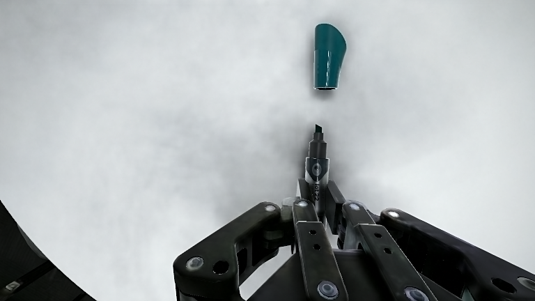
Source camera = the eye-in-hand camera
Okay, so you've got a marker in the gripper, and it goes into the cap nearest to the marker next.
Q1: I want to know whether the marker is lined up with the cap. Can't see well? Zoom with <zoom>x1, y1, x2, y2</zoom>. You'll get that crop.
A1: <zoom>250, 50, 370, 170</zoom>
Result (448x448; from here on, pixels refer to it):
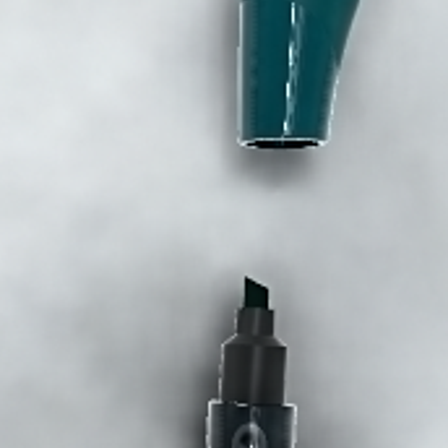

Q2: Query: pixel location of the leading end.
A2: [252, 277]

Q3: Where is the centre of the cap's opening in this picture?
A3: [282, 144]

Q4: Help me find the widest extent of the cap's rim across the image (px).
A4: 75

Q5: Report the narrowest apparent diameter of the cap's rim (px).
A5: 9

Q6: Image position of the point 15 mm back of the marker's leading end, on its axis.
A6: [249, 355]

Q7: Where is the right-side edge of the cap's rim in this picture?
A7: [320, 143]

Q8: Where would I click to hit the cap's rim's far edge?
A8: [282, 148]

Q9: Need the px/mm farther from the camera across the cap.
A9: 0.7

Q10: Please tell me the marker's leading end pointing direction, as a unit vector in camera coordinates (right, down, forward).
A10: [0.04, -1.00, -0.02]

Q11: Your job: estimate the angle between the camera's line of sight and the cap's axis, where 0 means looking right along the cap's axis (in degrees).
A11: 83

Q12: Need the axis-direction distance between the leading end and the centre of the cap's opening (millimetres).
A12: 25

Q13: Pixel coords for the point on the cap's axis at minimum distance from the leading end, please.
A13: [274, 277]

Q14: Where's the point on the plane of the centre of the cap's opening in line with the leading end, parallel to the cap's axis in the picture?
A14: [260, 143]

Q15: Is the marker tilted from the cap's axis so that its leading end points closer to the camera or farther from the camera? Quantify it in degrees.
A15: 8° farther

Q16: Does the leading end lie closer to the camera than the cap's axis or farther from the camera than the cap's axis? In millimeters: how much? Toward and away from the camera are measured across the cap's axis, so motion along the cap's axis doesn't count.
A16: Can't tell exactly from this view: probably between 13 mm closer and 3 mm farther. A closer look or another angle would help.

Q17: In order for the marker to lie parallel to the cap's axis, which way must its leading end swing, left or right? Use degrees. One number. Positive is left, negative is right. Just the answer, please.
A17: -1

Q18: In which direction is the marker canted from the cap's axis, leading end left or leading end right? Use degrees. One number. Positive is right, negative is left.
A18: -1

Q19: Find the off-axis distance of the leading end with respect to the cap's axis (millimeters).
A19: 4
